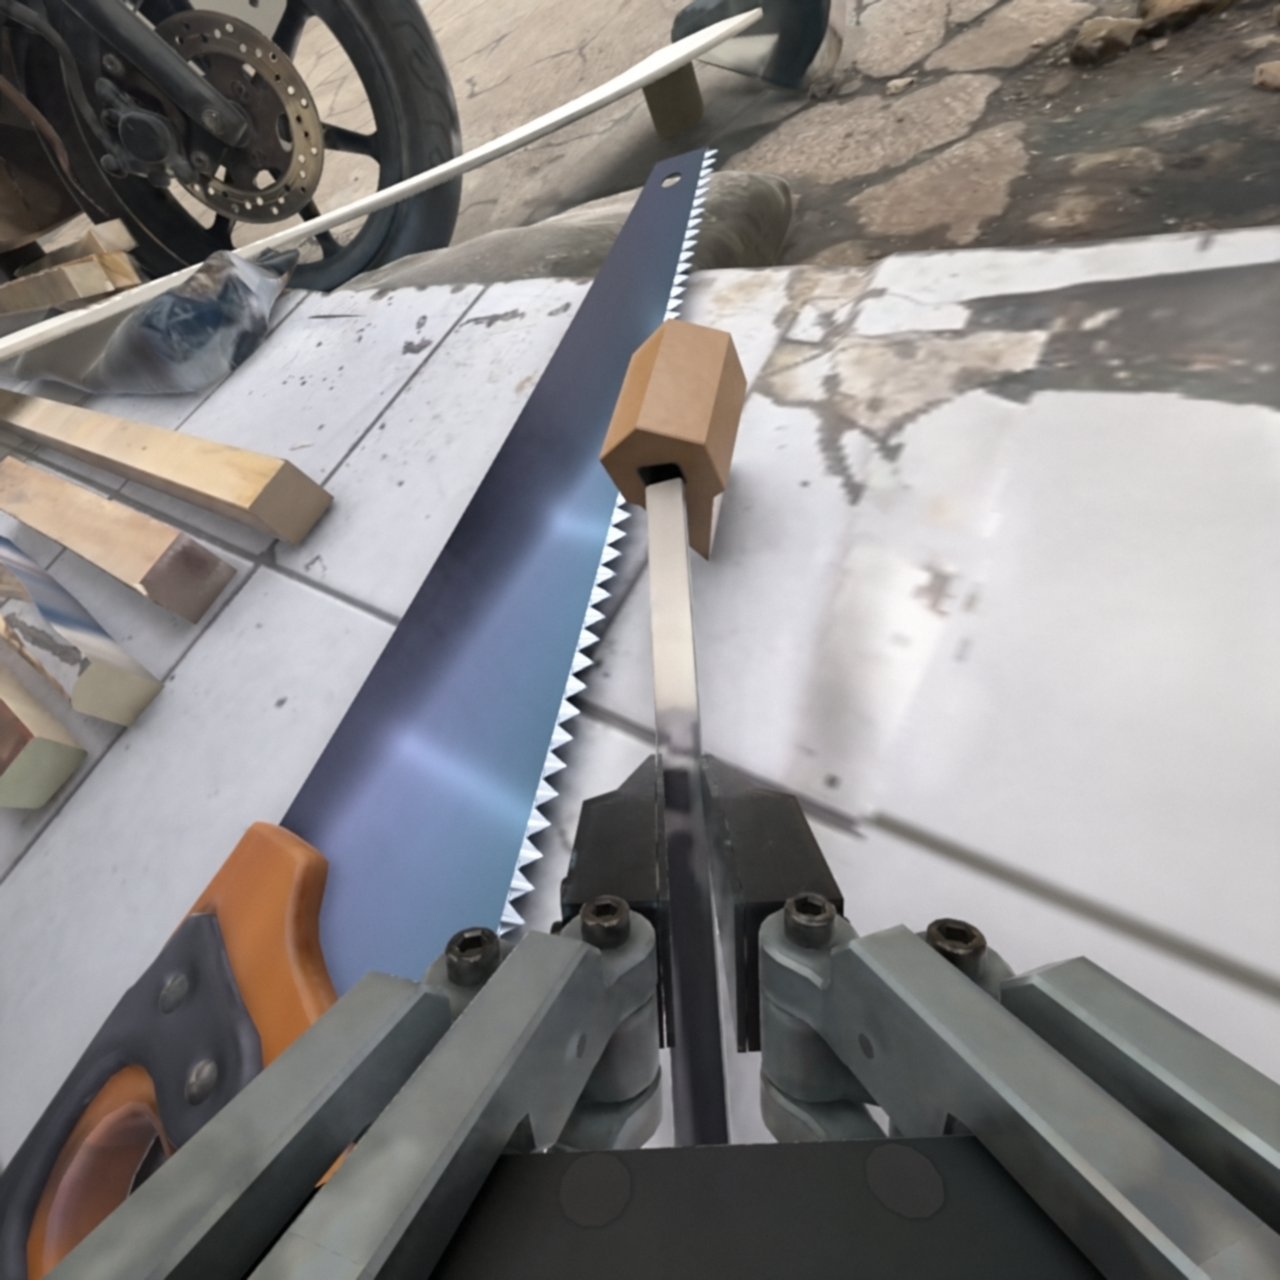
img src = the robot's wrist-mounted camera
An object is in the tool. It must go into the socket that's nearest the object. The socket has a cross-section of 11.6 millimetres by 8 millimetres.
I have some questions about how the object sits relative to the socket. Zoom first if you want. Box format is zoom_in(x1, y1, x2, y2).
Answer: zoom_in(550, 440, 730, 620)
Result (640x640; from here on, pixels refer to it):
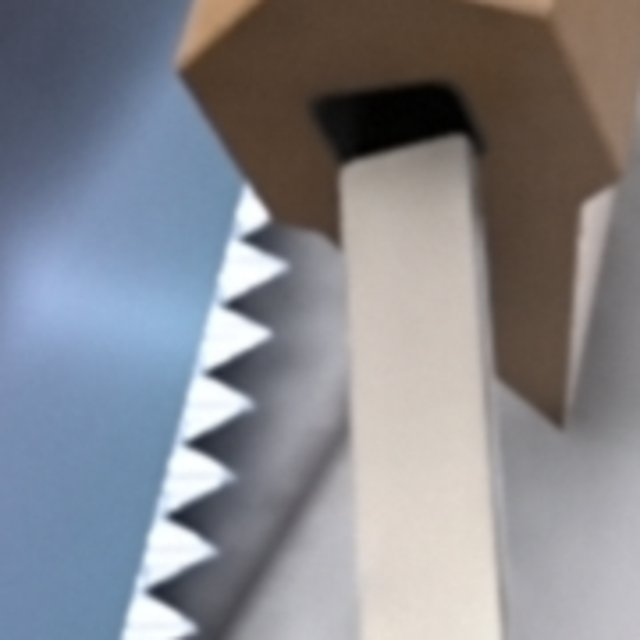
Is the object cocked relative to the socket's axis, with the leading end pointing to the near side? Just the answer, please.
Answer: no
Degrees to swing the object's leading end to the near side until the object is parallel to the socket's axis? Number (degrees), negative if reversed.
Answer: 3
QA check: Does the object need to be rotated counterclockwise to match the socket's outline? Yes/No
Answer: Yes
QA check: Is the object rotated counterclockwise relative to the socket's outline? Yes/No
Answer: No
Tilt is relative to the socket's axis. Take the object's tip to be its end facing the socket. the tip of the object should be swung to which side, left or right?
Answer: right
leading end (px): (410, 172)
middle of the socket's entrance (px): (397, 127)
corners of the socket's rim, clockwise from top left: (306, 99), (450, 79), (488, 155), (348, 172)
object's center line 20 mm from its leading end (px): (423, 396)
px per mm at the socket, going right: 13.5
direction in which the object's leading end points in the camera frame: [-0.03, -0.88, 0.47]
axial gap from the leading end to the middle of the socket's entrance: 4.0 mm
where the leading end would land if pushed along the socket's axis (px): (420, 131)
